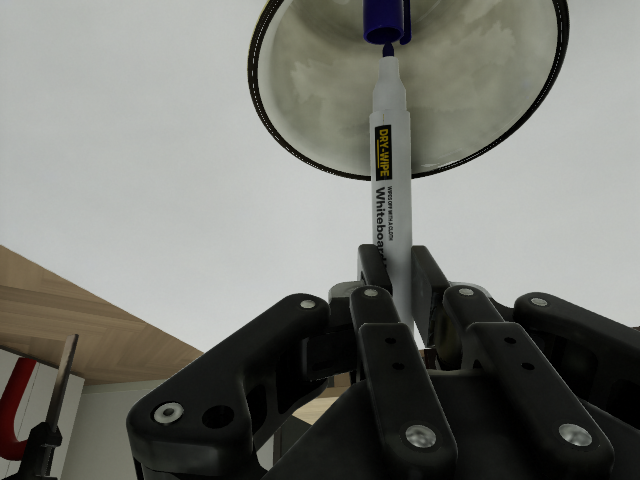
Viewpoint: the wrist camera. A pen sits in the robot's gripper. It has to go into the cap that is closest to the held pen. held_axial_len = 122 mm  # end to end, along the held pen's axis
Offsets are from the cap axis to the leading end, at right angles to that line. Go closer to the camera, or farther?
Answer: Farther.
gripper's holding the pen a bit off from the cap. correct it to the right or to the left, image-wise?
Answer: to the left
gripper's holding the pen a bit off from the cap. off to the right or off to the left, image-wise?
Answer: to the right
